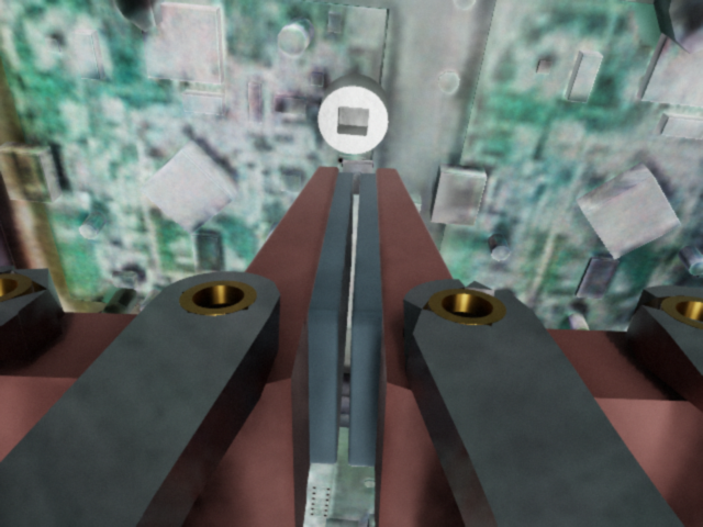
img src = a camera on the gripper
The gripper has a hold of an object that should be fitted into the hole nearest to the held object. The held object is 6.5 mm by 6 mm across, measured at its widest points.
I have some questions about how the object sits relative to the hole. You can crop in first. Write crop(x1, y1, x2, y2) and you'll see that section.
crop(280, 80, 420, 220)
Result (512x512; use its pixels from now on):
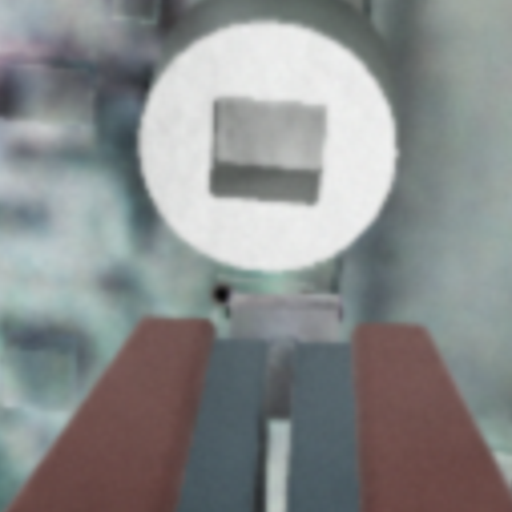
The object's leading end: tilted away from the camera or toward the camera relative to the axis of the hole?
Away
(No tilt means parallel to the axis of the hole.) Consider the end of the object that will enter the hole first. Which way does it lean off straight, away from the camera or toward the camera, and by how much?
Away from the camera, 10°
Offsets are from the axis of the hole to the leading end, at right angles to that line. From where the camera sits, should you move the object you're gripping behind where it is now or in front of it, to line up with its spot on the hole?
In front
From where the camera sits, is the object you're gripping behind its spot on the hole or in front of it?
Behind
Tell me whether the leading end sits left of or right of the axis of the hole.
Right
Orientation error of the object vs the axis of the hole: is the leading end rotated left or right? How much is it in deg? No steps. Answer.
0°
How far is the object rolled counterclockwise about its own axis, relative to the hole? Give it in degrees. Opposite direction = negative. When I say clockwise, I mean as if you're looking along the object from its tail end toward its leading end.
4
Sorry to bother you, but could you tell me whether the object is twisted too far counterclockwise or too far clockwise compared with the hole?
Counterclockwise
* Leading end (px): (285, 337)
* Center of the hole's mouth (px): (267, 151)
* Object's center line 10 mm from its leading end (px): (281, 390)
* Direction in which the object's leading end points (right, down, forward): [0.03, -0.44, 0.90]
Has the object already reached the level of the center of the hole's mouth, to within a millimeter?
No
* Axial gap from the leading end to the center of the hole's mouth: 20.5 mm
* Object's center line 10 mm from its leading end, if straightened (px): (276, 418)
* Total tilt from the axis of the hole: 10°
